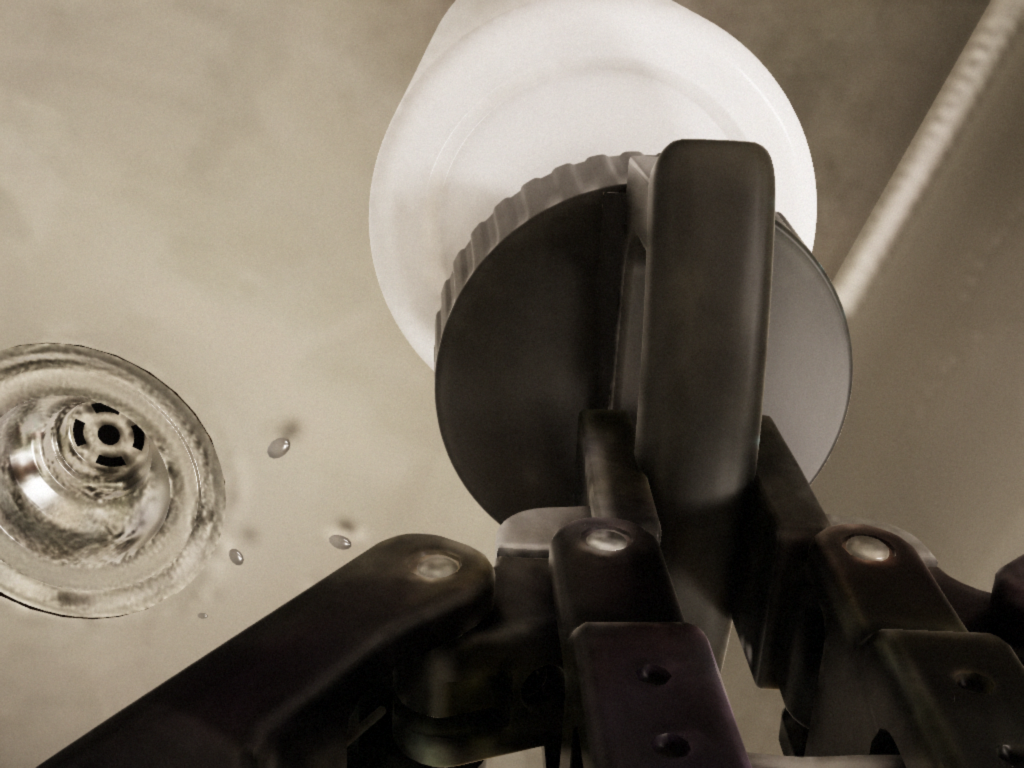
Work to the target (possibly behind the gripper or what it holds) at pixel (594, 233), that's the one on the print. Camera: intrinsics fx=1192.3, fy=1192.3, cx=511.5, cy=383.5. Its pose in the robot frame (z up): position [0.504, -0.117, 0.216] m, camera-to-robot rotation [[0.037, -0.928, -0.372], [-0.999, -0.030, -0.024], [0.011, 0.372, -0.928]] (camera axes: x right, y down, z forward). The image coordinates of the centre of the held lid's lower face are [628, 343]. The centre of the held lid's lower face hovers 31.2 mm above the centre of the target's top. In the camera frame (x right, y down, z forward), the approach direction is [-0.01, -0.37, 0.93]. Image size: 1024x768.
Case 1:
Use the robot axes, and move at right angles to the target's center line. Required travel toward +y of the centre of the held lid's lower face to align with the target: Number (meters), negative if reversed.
0.0045

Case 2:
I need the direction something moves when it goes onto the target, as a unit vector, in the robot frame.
[0.00, 0.00, -1.00]

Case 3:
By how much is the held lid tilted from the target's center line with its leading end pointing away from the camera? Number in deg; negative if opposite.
-1

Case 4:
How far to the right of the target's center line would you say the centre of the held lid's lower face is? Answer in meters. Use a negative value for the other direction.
0.0002

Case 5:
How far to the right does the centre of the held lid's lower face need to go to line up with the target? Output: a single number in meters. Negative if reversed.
-0.0002

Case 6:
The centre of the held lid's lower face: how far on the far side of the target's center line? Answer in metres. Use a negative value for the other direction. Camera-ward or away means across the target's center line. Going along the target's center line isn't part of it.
0.0126

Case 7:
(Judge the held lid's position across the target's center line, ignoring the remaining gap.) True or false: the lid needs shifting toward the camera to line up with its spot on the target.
True

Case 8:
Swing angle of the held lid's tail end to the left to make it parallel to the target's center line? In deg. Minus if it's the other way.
1

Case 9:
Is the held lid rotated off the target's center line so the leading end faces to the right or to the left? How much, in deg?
1 deg left
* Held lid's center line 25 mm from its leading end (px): [648, 398]
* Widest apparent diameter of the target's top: 434 px
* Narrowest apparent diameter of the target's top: 415 px
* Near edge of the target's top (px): [530, 18]
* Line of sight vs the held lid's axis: 22 deg
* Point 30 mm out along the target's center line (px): [607, 277]
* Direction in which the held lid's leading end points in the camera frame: [-0.03, -0.38, 0.93]
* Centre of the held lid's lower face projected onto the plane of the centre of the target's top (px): [612, 291]
